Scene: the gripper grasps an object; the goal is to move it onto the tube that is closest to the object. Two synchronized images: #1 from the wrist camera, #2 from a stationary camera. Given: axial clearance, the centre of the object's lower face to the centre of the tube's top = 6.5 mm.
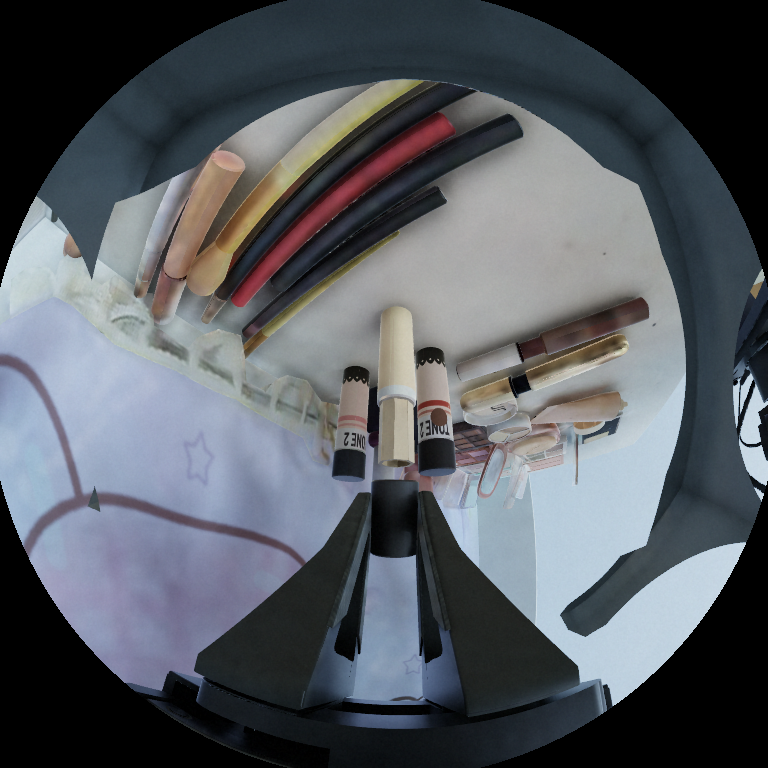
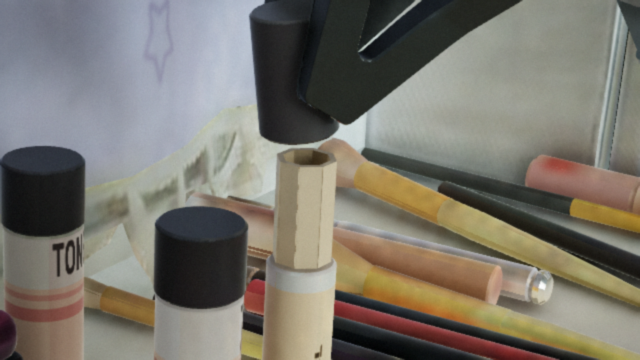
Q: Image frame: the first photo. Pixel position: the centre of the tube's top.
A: (396,463)

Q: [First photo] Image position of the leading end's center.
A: (395,480)

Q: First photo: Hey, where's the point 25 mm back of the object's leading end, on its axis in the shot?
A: (393,543)

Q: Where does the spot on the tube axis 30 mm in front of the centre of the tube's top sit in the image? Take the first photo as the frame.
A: (395,540)

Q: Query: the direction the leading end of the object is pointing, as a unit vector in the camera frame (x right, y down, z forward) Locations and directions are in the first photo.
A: [0.02, -0.91, 0.40]

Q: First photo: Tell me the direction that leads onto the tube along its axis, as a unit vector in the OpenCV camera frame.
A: [0.02, -0.85, 0.52]

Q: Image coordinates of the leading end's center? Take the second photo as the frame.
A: (299,131)

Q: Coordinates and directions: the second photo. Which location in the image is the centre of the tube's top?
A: (307,157)

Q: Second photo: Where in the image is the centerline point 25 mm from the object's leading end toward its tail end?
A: (291,26)

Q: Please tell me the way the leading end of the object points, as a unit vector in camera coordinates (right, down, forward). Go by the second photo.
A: [0.07, 0.92, 0.39]

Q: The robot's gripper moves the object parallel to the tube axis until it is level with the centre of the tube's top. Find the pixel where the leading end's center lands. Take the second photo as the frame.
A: (298,157)

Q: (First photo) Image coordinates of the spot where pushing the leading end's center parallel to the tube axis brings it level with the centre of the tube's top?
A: (395,465)

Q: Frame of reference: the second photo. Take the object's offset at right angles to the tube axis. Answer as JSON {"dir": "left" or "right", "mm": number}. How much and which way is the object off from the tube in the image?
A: {"dir": "left", "mm": 2.0}

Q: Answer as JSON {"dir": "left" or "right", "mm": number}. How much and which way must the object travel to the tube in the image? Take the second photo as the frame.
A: {"dir": "right", "mm": 2.0}

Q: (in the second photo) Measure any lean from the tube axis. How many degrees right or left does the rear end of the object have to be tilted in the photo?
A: 6.9° right.

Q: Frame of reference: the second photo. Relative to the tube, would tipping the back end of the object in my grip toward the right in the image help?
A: Yes

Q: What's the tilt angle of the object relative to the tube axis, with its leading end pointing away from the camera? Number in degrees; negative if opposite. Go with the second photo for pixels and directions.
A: 3.0

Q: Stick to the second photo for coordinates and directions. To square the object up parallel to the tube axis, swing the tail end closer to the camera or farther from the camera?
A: Farther
